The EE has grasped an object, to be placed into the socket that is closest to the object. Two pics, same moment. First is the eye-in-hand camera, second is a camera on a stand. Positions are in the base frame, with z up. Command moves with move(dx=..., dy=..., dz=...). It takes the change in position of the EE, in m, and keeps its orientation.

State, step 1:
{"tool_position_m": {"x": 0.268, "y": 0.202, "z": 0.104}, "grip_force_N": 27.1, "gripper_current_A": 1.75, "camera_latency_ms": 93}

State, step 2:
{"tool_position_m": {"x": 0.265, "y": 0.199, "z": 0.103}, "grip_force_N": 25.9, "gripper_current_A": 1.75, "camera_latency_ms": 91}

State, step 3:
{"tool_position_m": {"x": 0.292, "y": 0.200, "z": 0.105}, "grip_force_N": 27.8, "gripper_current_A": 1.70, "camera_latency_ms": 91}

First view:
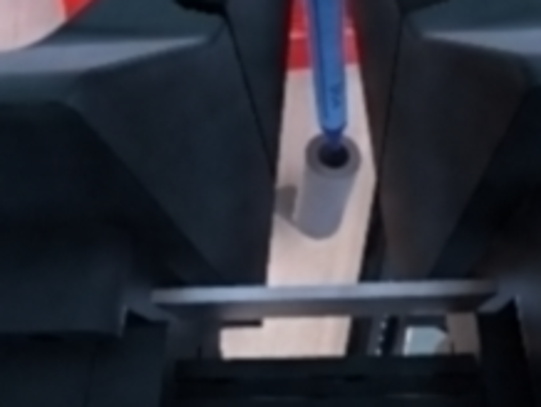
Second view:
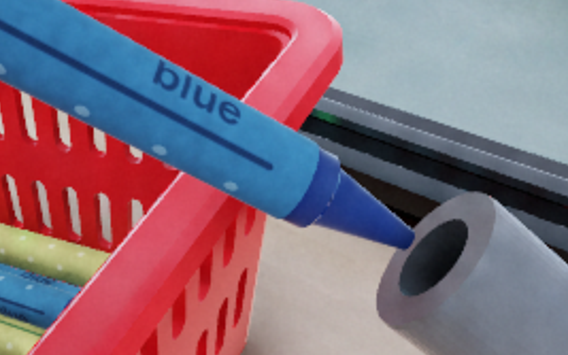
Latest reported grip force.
27.8 N

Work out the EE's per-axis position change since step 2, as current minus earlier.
{"x": 0.027, "y": 0.001, "z": 0.002}
